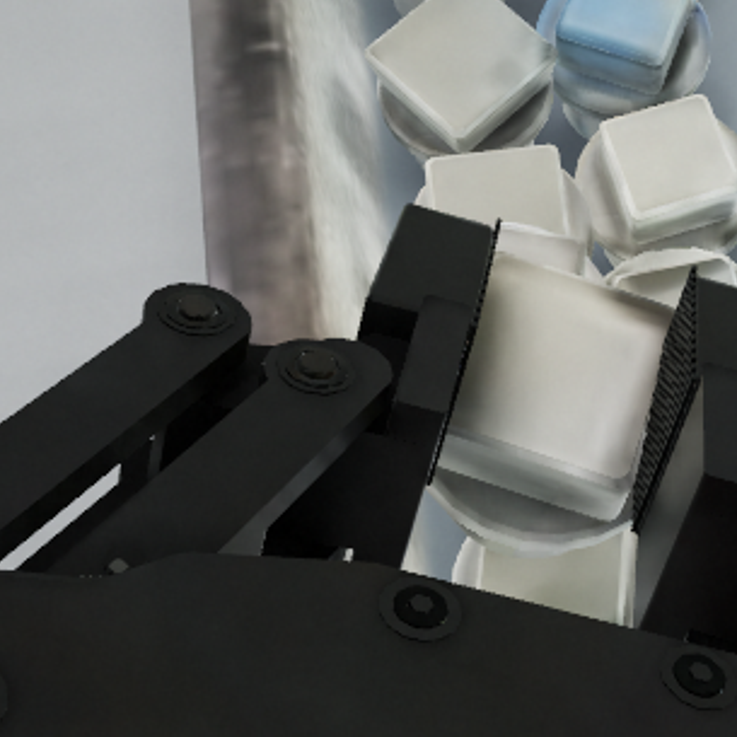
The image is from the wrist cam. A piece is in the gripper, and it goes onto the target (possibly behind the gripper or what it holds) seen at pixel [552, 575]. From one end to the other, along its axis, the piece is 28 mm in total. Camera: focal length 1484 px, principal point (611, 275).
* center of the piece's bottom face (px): (527, 473)
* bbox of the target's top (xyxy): [470, 497, 630, 656]
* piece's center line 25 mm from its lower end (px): (555, 378)
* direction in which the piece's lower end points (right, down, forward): [-0.15, 0.47, 0.87]
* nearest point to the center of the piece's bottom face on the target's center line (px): (548, 517)
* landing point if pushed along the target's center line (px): (534, 537)
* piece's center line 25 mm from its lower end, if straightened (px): (519, 398)

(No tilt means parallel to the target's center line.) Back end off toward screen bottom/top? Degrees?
Toward screen top, 5°

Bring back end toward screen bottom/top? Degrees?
Toward screen bottom, 5°

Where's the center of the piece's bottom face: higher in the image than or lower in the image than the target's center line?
higher

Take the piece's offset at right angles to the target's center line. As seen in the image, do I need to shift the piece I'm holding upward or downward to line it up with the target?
downward

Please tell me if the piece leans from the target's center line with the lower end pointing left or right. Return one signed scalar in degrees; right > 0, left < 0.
-7

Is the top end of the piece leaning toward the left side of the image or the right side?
Right side
